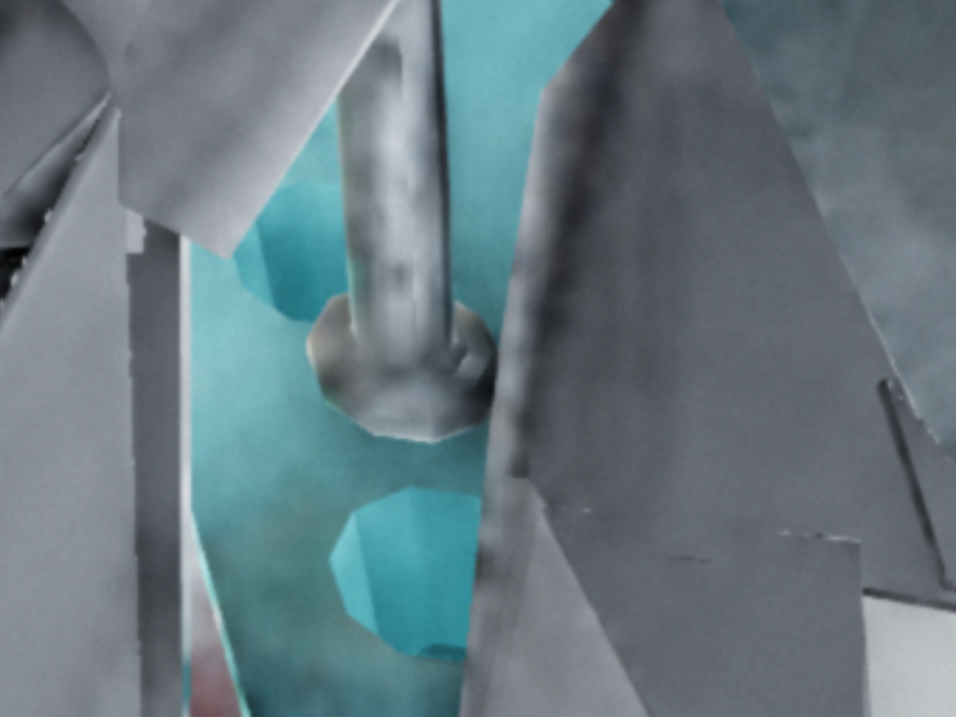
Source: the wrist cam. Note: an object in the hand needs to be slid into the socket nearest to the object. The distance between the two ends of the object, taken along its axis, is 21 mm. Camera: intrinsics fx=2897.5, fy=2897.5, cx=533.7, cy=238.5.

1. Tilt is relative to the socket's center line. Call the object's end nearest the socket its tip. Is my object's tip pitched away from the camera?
No.
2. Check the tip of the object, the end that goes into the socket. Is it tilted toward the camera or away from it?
Toward the camera
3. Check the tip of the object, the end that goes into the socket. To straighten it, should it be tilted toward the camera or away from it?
Away from it
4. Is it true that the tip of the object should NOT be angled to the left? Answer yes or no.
yes
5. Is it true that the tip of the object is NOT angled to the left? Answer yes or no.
no
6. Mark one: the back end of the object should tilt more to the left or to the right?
left
